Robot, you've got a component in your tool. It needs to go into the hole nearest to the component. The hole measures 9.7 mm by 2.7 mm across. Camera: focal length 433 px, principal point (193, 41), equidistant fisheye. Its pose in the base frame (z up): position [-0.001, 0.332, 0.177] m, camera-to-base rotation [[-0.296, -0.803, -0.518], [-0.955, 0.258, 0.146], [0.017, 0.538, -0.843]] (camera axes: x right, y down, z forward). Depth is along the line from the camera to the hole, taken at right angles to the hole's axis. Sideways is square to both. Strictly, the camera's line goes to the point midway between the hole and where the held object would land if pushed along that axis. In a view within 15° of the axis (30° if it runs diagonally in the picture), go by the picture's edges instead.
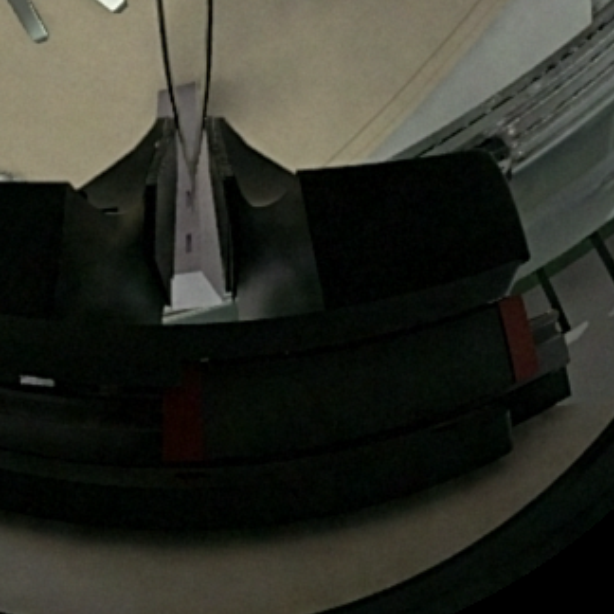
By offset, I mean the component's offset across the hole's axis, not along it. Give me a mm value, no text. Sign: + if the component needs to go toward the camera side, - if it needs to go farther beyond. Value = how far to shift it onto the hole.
-7.4
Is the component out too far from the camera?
No
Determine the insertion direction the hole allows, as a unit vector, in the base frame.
[-1.00, 0.00, 0.00]
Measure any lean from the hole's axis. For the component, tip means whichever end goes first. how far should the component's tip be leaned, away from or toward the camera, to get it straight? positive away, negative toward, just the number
-15°
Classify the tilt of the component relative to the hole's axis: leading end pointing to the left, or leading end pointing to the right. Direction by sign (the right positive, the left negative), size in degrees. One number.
-11
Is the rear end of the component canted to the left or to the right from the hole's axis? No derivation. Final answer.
right
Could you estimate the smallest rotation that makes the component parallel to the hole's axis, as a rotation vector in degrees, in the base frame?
[0, 9, 16]
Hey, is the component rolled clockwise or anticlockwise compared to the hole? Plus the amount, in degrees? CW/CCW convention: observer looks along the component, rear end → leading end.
Hard to tell from this view: probably between 12° clockwise and 17° anticlockwise. I'd look again from closer, or from another side.
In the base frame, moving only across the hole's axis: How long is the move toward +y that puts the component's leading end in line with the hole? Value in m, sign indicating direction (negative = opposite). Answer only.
0.0029
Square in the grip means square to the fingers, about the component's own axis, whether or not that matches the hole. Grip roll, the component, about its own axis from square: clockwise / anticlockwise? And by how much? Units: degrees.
Can't tell exactly from this view: probably between 12° clockwise and 18° anticlockwise. A closer look or another angle would help.
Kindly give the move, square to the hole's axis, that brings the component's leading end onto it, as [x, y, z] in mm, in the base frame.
[0.0, 2.9, -6.8]
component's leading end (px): (193, 208)
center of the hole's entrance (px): (188, 199)
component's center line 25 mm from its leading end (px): (192, 180)
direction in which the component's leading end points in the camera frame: [0.02, 0.75, 0.67]
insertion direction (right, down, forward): [0.30, 0.80, 0.52]
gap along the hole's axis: 0.0014 m
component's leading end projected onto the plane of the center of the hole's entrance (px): (194, 210)
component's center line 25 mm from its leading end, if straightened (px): (175, 173)
